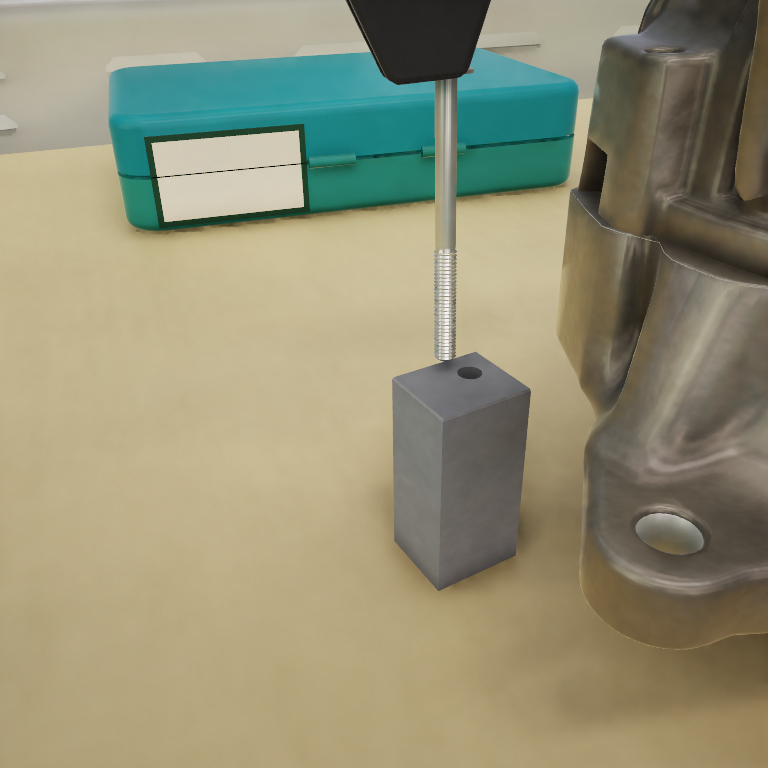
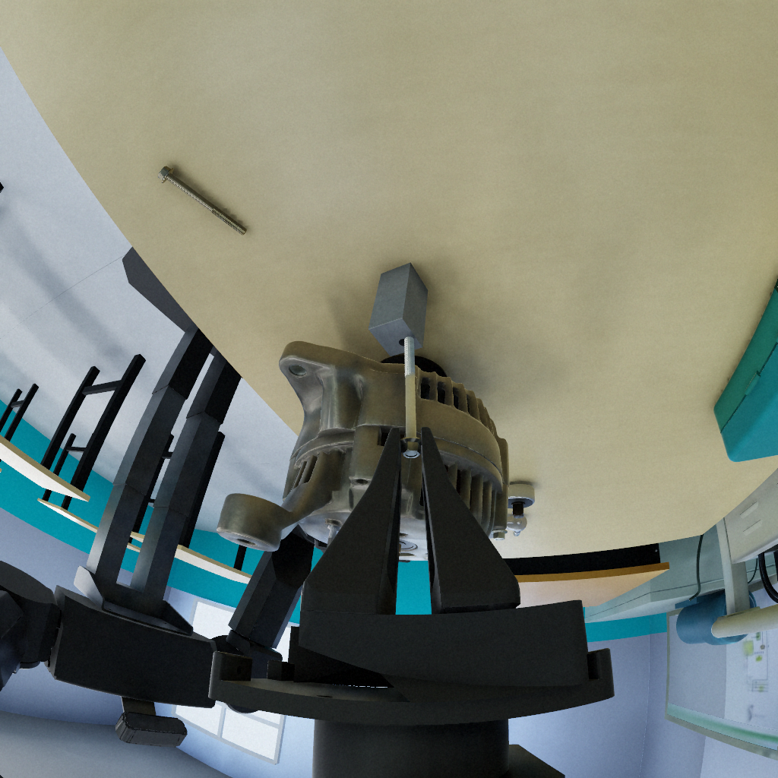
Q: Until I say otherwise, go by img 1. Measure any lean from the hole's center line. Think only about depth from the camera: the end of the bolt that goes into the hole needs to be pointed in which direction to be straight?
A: Away from the camera

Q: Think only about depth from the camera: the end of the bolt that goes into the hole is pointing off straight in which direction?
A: Toward the camera

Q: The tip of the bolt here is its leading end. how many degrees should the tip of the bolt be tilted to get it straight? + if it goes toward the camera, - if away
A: -6°

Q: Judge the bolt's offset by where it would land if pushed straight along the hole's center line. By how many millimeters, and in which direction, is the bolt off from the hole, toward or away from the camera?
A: 2.0 mm away from the camera

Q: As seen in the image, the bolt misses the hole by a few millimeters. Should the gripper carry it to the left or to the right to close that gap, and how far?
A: To the right, 5.5 mm

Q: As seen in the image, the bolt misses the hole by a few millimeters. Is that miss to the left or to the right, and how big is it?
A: To the left, 5.5 mm

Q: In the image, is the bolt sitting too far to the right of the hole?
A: No
